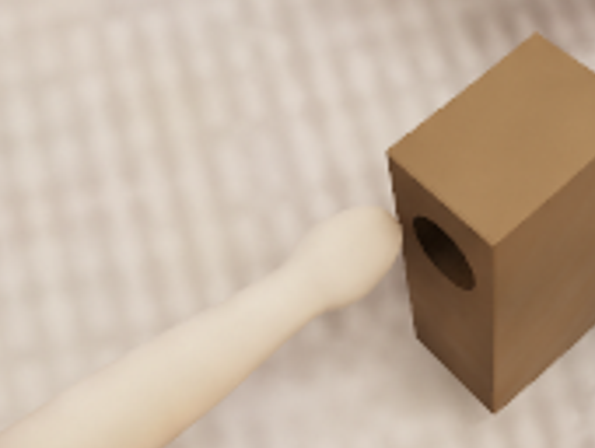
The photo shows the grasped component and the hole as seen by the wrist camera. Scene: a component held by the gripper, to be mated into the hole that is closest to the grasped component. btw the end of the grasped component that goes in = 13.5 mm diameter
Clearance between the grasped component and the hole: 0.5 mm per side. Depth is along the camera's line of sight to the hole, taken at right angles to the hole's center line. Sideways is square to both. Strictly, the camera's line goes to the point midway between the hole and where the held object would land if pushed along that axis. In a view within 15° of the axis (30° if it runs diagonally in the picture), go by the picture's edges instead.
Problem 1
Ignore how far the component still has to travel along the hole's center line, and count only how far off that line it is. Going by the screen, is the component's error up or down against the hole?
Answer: The error is up on the screen.
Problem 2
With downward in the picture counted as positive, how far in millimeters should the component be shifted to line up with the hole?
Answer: +9.1 mm
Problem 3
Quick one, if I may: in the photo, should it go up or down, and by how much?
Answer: Down, 9.1 mm
